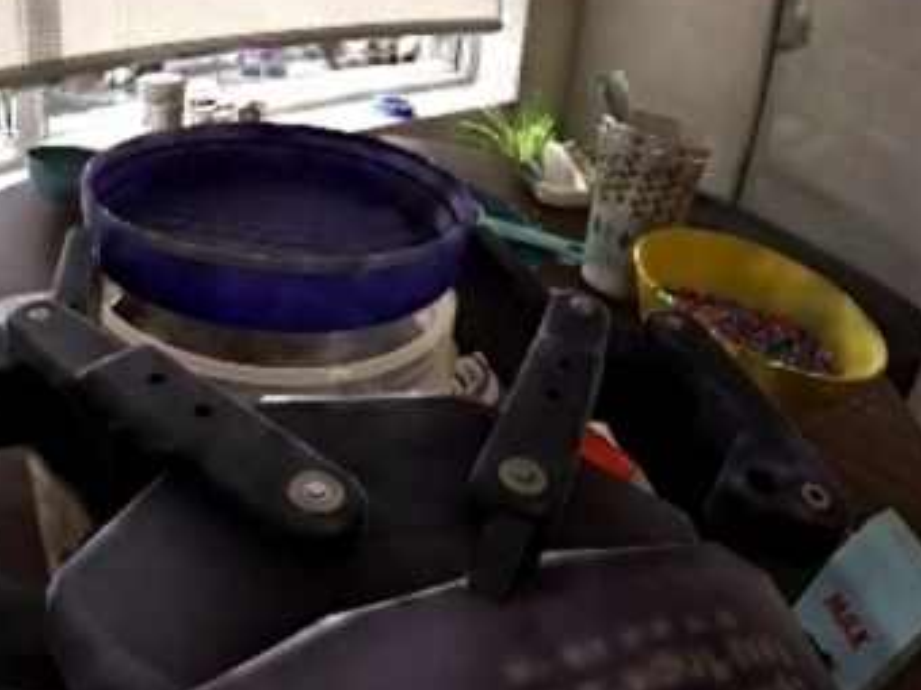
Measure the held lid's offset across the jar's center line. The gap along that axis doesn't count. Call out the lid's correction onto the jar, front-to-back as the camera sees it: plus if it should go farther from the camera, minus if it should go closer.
-5.3 mm
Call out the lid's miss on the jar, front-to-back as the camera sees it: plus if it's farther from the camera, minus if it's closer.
+5.3 mm
